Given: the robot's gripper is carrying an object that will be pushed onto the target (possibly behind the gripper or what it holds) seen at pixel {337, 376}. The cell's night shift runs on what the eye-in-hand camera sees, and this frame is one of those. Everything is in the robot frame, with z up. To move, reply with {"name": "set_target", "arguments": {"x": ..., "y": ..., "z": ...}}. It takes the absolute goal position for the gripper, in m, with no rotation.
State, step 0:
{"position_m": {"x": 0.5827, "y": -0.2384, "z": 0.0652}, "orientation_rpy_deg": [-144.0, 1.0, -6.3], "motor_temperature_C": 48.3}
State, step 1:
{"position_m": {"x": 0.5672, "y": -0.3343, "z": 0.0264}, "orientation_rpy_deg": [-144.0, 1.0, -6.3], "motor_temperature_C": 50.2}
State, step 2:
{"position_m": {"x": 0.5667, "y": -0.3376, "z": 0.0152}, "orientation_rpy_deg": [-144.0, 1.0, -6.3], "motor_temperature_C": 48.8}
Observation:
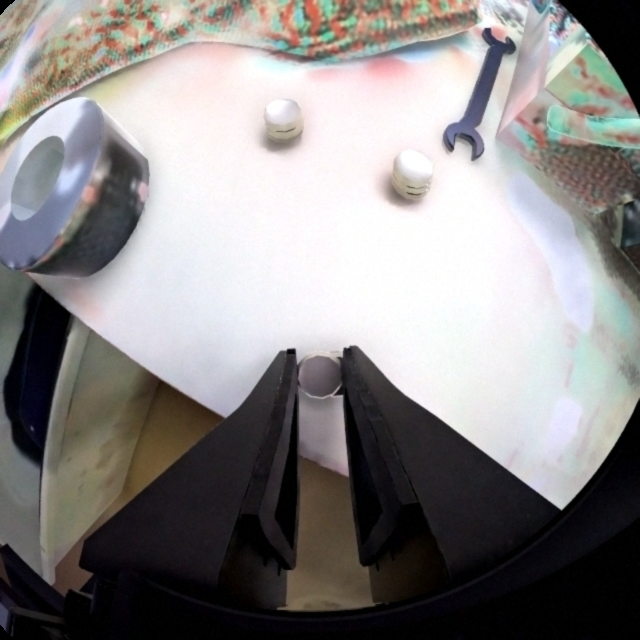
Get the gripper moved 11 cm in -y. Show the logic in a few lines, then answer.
Now at {"x": 0.5667, "y": -0.3376, "z": 0.0152}
Move by {"x": 0.0000, "y": -0.1100, "z": 0.0000}
x: 0.5667 + 0.0000 = 0.5667
y: -0.3376 - 0.1100 = -0.4476
z: 0.0152 + 0.0000 = 0.0152
So: {"name": "set_target", "arguments": {"x": 0.5667, "y": -0.4476, "z": 0.0152}}
